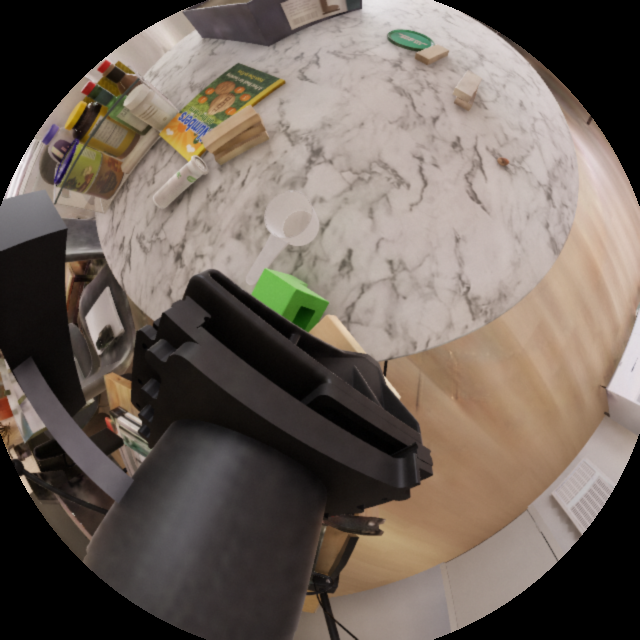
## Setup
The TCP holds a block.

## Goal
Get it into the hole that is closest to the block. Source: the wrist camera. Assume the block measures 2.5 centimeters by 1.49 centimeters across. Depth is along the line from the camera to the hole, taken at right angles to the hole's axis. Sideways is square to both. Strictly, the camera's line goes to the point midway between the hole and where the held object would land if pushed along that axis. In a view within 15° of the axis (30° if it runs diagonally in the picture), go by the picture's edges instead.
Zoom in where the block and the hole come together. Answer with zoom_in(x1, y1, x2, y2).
zoom_in(270, 270, 380, 380)
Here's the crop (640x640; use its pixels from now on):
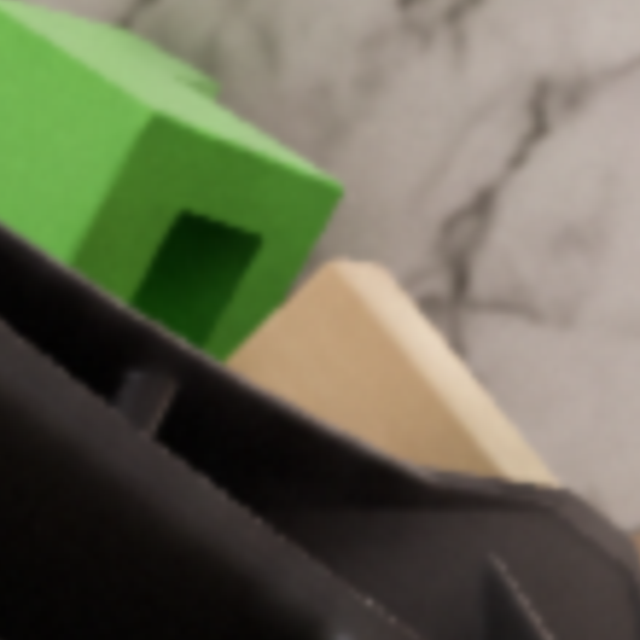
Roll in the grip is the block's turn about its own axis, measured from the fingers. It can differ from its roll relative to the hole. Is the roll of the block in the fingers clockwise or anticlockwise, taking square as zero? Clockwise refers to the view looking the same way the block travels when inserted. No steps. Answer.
clockwise
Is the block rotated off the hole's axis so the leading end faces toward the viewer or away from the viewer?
toward
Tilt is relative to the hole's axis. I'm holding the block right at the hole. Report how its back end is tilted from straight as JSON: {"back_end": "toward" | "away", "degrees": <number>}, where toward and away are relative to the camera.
{"back_end": "away", "degrees": 12}
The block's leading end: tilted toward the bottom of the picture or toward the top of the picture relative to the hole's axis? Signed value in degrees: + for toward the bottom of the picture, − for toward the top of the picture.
-14
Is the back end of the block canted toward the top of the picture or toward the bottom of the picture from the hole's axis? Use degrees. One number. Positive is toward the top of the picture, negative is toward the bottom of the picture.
-14
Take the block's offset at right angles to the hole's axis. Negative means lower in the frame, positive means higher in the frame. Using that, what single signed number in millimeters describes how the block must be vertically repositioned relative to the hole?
-8.3 mm
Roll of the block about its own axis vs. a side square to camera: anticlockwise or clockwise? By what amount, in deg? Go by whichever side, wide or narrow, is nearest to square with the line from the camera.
anticlockwise, 21°
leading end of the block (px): (287, 328)
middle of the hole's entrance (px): (170, 321)
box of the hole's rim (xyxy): [70, 209, 266, 419]
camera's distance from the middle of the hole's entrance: 17.8 cm
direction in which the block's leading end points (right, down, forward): [-0.58, -0.74, 0.33]
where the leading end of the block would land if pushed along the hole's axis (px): (203, 265)
